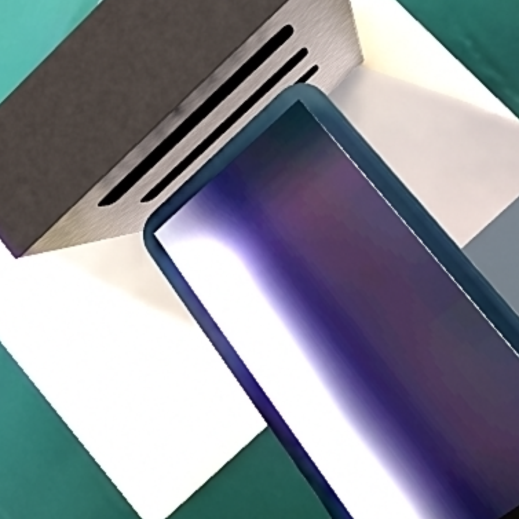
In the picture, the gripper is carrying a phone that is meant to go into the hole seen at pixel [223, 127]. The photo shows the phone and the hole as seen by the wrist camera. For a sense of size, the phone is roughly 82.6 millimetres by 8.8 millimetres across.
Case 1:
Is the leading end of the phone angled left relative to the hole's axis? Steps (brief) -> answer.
Leading end at (218, 153)
50 mm back along its center line: (307, 269)
If it were straight, that would be at (313, 264)
The difference has a component of 6.9 px left
At about 3.07 px/mm, that's 6.9 / 3.07 = 2.2 mm
Its tail end leans asin(2.2 / 50) = 3° that way, so its leading end points right
Answer: no
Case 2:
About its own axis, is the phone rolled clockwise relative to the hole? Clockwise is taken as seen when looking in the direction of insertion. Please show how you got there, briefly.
Across its leading end, its midline runs from (146, 221) to (294, 81)
Matched to the hole, that would run from (142, 221) to (296, 83)
So it's rolled about 4° counterclockwise
Answer: no
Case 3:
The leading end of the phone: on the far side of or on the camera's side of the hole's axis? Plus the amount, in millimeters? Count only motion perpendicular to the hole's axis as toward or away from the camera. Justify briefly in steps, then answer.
Leading end at (218, 153), hole at (223, 127)
Gap along the axis ≈ 10.7 mm
Pushed straight in, it lands at (198, 131)
Its miss has a component of 13.6 px towards the camera
Scale that way ≈ 0.79 px/mm
Offset = 13.6 / 0.79 = 17.2 mm
Answer: camera's side, 17.2 mm
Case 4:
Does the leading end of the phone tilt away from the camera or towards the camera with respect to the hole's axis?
away
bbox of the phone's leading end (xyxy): [139, 79, 298, 221]
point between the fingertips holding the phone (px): (459, 456)
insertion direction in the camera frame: [-0.66, -0.74, 0.13]
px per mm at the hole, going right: 2.6
